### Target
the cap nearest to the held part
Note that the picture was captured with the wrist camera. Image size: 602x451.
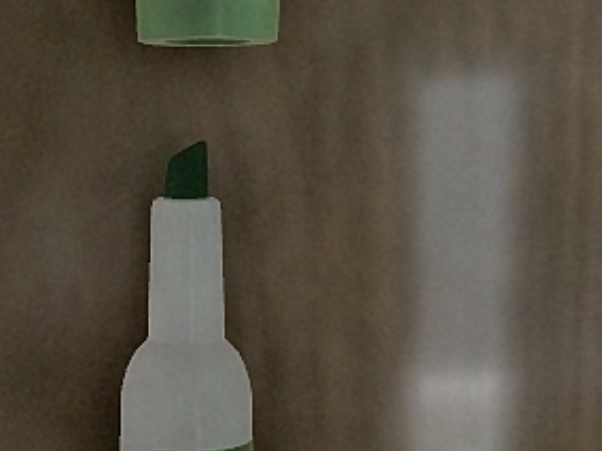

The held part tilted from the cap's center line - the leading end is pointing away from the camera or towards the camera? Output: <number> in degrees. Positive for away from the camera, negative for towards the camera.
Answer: 1

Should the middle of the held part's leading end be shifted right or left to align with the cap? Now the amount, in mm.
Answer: Right, 1.6 mm

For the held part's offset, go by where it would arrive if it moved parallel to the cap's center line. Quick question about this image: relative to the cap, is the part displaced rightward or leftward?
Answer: It's displaced leftward.

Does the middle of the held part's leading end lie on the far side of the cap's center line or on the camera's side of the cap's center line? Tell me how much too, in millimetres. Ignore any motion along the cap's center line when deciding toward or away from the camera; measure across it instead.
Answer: Unclear from this view: somewhere between 10.0 mm to the camera's side and 5.0 mm to the far side. I'd look again from closer, or from another side.
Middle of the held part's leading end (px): (193, 140)
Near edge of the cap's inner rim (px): (207, 38)
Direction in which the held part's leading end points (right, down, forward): [-0.01, -0.97, -0.25]
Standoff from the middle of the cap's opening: 10.7 mm
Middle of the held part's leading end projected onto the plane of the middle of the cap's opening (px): (193, 42)
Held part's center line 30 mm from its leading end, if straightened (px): (192, 395)
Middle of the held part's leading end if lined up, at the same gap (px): (206, 140)
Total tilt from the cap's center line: 1°
